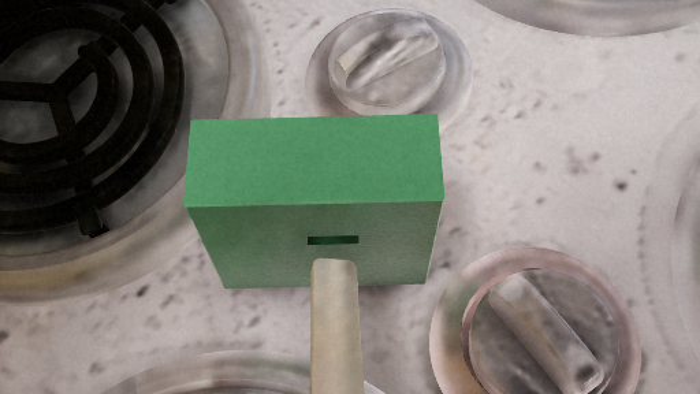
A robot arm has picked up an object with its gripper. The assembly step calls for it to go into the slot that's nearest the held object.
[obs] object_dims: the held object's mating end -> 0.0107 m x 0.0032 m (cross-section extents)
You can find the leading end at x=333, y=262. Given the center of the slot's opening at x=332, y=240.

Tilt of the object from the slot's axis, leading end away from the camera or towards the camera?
Away

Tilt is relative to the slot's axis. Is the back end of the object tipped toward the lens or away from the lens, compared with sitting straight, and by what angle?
Toward the lens, 5°

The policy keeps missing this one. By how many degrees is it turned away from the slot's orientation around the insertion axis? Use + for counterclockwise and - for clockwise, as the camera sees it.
-10°

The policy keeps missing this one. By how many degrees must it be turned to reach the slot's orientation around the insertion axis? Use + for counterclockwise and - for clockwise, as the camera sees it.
10°

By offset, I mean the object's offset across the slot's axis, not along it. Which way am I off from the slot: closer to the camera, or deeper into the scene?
Closer to the camera.

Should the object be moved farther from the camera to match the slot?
Yes

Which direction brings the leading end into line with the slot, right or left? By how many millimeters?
Left, 0.2 mm

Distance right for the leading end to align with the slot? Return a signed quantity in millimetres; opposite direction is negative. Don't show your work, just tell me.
-0.2
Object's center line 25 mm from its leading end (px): x=333, y=365
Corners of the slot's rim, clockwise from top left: x=305, y=236, x=358, y=235, x=358, y=243, x=307, y=245
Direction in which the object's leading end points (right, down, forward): [-0.01, -0.85, 0.52]
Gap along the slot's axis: 6.6 mm
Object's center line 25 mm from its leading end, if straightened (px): x=334, y=368
